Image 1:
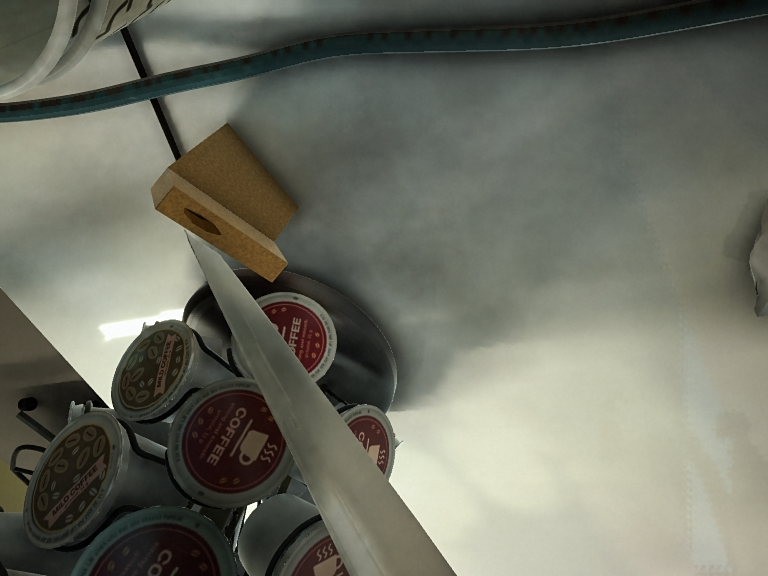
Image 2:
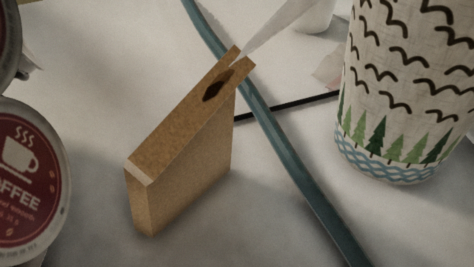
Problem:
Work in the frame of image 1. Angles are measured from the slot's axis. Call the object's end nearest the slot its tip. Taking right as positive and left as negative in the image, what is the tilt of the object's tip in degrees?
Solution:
-3.3°
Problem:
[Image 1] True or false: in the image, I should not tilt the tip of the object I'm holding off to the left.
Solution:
True
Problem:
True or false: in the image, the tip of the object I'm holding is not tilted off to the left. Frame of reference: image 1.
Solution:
False
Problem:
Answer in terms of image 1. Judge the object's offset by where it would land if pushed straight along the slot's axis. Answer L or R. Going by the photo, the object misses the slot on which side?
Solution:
L
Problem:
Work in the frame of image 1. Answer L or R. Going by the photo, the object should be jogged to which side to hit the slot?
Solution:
R
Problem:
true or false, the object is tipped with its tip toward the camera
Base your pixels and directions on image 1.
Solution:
false
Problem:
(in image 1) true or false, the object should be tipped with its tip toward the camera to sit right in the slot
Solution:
true
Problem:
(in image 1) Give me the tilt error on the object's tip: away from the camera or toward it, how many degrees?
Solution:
Away from the camera, 2.2°
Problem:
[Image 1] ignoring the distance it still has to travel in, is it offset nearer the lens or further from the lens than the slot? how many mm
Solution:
nearer the lens, 2.5 mm
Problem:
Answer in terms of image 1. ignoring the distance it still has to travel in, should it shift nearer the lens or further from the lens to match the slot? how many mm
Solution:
further from the lens, 2.5 mm
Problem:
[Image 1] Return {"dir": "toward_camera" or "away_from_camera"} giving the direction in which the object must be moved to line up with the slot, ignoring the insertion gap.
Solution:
{"dir": "away_from_camera"}
